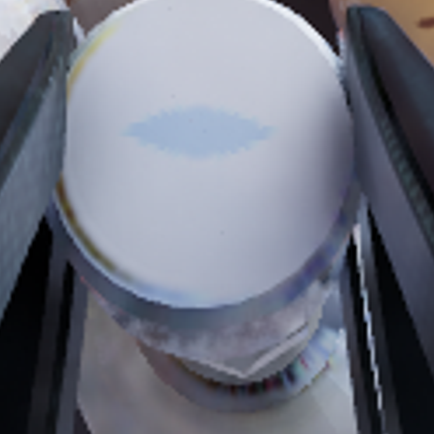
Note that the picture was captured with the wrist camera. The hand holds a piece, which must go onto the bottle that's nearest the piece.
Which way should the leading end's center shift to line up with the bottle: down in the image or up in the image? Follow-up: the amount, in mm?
1 mm down
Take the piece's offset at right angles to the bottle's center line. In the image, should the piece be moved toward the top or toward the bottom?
Bottom
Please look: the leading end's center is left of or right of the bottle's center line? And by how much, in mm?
1 mm left
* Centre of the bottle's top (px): [229, 254]
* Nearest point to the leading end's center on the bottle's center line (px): [215, 203]
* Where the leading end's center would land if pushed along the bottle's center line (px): [224, 241]
